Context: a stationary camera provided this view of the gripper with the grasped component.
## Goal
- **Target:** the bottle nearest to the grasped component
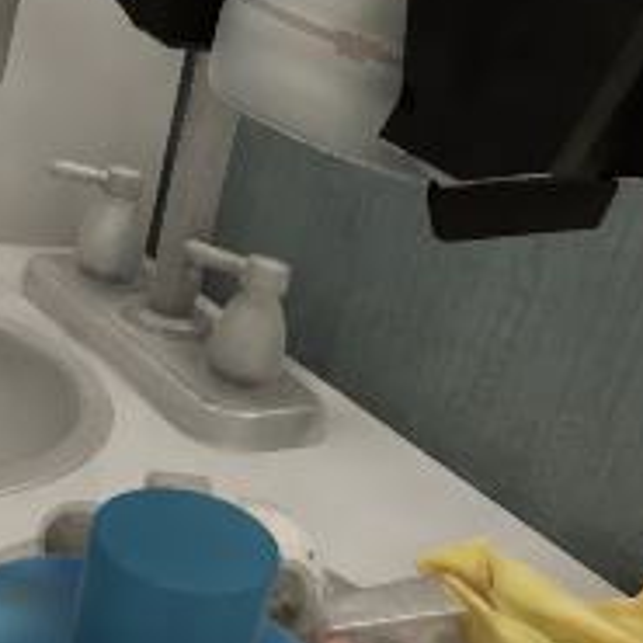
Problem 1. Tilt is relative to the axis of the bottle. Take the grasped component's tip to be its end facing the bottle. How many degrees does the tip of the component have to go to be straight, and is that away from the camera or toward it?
2°, toward the camera
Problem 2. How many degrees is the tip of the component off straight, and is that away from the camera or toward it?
2°, away from the camera
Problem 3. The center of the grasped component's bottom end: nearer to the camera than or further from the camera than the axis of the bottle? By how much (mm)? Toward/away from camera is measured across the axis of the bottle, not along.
5.8 mm further
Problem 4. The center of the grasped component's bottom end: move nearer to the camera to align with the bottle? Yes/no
Yes
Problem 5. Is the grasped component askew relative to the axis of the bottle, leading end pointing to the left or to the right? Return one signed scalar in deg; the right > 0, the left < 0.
-1
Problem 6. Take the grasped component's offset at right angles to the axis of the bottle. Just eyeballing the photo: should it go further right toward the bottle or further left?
It should go further left.
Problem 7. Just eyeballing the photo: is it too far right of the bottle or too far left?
It's too far right.
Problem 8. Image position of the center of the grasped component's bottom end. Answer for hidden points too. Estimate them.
[375, 135]
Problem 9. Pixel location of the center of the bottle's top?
[189, 533]
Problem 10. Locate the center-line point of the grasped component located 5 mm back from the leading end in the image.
[397, 63]
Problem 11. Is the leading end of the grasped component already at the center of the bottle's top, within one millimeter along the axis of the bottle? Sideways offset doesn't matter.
No
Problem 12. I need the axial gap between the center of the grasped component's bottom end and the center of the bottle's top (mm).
32.6
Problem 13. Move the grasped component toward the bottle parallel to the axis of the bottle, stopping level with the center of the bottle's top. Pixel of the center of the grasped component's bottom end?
[264, 517]
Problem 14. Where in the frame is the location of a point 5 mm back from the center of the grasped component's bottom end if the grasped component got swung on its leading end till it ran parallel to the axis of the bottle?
[396, 62]
